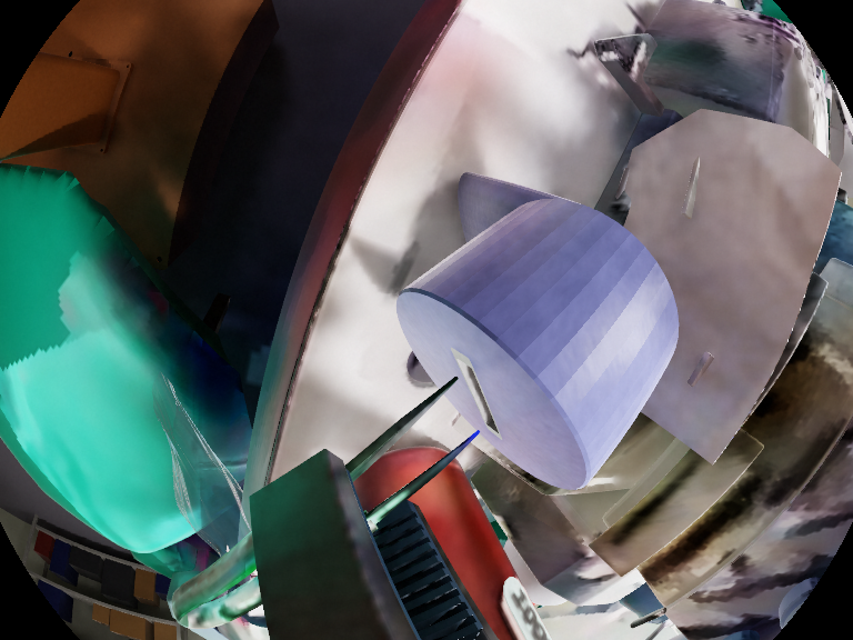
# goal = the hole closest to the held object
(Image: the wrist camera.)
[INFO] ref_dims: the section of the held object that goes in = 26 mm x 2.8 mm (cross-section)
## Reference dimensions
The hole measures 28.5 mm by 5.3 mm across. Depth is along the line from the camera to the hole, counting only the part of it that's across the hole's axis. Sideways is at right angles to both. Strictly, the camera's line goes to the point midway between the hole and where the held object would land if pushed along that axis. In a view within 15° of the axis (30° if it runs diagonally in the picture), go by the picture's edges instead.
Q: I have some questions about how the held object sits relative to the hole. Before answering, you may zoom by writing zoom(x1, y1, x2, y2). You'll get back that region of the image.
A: zoom(240, 230, 650, 640)
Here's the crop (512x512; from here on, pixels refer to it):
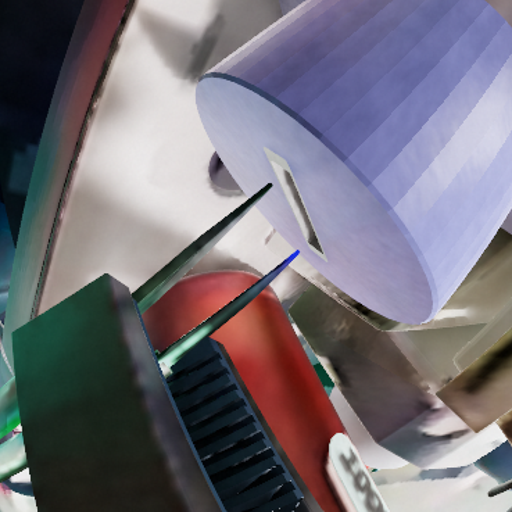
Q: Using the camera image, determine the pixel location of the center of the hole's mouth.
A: (300, 213)
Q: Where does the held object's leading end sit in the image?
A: (289, 218)
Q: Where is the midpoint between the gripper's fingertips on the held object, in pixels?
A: (131, 348)
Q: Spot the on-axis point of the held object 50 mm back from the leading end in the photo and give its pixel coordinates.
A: (102, 374)
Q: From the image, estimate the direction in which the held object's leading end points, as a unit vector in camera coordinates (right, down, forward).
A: [0.75, -0.61, 0.27]
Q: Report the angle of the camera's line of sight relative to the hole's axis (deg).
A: 75.5°
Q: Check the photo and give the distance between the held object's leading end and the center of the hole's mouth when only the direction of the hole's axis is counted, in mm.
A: 1.3 mm
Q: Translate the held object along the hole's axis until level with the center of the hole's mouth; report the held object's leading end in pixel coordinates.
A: (294, 214)
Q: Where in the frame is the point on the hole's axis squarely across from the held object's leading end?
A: (295, 217)
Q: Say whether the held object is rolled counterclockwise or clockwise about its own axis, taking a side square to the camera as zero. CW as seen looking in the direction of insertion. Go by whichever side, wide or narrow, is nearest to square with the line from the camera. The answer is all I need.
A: Counterclockwise
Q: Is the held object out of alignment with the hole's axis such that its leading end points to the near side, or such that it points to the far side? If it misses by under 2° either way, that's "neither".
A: neither
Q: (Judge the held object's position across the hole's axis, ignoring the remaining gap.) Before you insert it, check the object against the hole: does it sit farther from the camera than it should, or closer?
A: Farther
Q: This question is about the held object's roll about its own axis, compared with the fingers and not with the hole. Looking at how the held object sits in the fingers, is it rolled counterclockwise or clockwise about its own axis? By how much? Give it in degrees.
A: Clockwise, 1.2°
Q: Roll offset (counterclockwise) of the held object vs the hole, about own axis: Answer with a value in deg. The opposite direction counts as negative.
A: -1.7
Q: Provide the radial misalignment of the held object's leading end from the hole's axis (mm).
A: 4.7 mm
